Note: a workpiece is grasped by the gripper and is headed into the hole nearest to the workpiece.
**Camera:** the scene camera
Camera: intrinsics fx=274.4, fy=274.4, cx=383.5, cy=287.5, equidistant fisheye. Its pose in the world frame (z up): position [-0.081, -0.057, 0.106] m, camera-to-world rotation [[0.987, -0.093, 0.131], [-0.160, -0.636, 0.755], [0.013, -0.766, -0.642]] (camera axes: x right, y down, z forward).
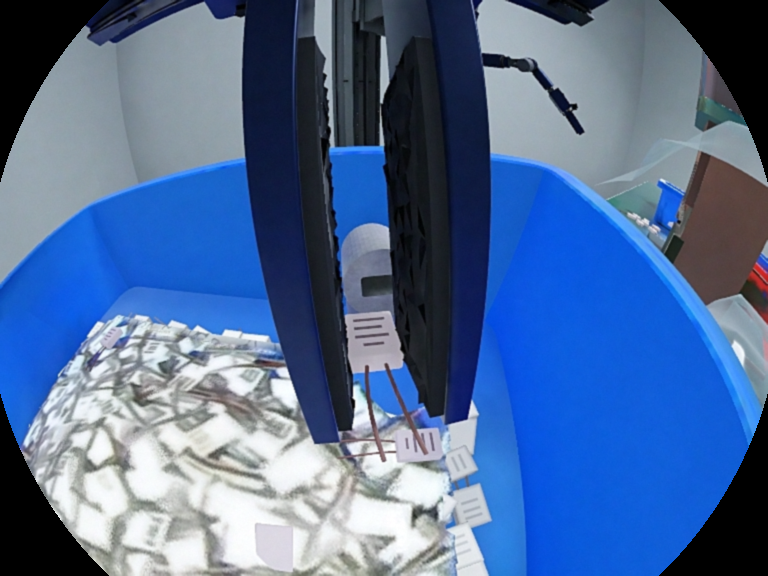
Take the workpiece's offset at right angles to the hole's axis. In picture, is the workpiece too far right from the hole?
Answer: No
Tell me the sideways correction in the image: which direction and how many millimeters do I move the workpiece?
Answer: Right, 6.1 mm
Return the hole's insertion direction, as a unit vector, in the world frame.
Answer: [0.00, 0.98, -0.21]
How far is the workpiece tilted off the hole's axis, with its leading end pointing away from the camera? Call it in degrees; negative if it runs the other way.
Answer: -1
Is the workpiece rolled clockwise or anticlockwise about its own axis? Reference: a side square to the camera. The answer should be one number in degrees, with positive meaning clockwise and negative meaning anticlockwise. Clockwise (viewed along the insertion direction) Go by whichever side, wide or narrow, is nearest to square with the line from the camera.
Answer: 7
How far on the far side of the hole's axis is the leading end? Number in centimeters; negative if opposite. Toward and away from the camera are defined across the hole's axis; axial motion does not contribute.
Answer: -0.38
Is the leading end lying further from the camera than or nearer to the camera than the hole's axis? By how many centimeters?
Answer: 0.38 cm nearer
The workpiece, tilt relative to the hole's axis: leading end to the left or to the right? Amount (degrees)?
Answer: 0 degrees
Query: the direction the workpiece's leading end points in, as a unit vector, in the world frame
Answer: [0.00, 0.98, -0.19]
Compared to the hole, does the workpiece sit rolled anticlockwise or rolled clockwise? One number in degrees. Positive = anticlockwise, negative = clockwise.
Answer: -1
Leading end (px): [367, 319]
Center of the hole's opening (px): [382, 285]
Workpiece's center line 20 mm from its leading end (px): [380, 385]
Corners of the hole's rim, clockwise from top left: [360, 277], [403, 273], [402, 293], [362, 297]
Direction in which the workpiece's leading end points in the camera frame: [-0.16, -0.48, 0.86]
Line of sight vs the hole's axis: 29 degrees
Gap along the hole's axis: 2.10 cm
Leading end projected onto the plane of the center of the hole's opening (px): [359, 279]
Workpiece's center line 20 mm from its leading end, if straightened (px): [380, 384]
